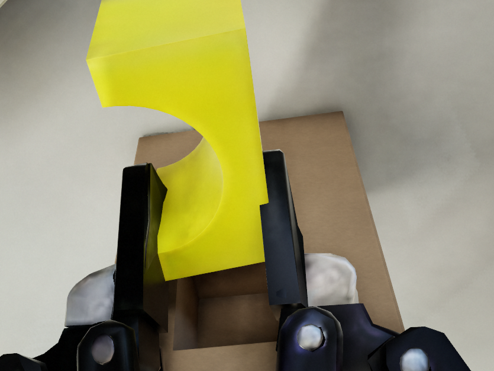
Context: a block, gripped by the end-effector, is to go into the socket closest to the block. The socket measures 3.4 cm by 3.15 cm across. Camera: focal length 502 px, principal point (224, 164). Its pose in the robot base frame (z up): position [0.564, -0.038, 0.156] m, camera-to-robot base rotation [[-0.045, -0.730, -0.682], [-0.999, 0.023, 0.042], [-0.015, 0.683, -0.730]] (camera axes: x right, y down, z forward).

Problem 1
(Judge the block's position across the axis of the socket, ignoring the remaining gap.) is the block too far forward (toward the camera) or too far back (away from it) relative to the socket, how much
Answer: too far back, 9 mm
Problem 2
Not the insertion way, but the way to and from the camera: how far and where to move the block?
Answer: 9 mm closer to the camera
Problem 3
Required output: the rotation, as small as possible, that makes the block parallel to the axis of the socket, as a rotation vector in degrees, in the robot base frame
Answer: [1, -5, 1]
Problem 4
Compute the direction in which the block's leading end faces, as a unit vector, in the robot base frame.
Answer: [-0.99, -0.11, 0.08]
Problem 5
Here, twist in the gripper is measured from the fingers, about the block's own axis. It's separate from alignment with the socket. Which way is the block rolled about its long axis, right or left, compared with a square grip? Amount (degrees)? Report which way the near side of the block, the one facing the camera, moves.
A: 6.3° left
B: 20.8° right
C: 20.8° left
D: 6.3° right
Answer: D
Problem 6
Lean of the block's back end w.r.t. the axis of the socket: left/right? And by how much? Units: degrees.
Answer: 1.9° right
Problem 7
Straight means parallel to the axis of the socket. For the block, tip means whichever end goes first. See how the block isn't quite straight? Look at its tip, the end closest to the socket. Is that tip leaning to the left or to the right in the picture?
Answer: Left
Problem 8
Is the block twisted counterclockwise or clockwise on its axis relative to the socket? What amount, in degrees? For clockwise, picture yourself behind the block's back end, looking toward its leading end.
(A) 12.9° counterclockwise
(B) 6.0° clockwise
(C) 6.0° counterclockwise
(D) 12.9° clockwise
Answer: C
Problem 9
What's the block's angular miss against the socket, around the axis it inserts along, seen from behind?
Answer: 6.0 degrees counterclockwise
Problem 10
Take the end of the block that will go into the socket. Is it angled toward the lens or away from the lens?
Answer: Toward the lens
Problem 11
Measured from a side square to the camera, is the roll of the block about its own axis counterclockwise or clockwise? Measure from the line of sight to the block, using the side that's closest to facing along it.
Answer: clockwise
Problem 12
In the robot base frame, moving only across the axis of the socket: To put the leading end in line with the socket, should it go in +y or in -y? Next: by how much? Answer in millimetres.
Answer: 0 mm
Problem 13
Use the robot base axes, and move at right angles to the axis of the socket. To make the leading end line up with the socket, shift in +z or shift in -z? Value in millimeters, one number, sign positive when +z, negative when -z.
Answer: 9
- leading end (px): (219, 224)
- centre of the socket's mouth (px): (229, 289)
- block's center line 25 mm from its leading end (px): (203, 152)
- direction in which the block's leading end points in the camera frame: [0.15, 0.78, 0.61]
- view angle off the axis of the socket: 34.0°
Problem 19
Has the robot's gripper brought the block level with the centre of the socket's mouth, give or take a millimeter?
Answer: no
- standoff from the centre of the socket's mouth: 18 mm
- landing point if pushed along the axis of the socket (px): (229, 262)
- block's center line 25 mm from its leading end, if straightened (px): (201, 157)
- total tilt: 4.9°
